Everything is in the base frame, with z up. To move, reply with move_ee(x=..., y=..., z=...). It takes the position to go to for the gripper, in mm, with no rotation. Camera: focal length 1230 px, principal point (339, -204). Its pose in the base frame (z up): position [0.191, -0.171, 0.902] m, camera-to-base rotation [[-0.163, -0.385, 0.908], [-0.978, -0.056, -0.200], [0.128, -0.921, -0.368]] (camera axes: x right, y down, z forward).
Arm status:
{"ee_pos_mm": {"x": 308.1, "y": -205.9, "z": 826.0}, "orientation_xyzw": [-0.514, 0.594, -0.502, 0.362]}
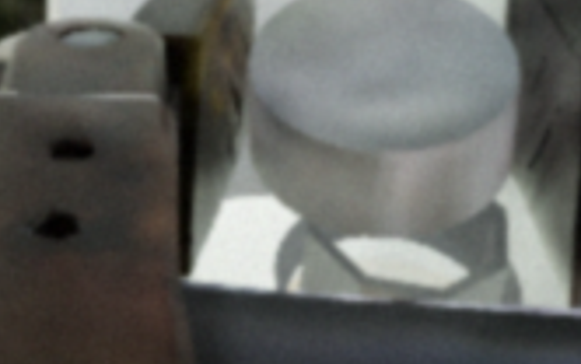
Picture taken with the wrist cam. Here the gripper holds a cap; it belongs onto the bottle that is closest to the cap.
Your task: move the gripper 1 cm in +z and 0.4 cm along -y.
move_ee(x=308.1, y=-209.9, z=836.0)

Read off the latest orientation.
[-0.514, 0.594, -0.502, 0.362]
